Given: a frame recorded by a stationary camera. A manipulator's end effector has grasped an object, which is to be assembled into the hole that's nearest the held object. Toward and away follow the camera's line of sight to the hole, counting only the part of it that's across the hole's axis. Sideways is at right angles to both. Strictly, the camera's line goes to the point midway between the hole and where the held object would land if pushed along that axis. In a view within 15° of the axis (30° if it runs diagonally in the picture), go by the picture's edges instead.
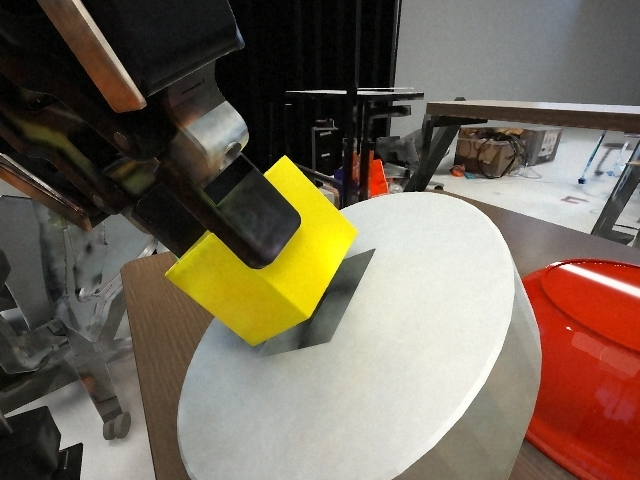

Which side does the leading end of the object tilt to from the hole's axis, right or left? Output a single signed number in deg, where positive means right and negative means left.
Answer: 6
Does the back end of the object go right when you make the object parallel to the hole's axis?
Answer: yes
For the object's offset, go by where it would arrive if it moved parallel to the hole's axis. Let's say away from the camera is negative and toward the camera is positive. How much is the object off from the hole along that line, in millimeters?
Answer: -2 mm
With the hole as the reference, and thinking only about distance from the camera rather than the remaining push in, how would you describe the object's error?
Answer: Further from the camera than the target
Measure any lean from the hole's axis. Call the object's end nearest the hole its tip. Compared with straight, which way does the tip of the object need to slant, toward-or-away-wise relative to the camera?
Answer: Away from the camera
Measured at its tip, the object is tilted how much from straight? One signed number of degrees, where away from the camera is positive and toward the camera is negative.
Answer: -10°
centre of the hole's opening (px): x=318, y=301
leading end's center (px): x=307, y=287
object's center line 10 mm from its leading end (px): x=287, y=268
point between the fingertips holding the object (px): x=255, y=257
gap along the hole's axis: 6 mm
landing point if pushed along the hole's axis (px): x=316, y=298
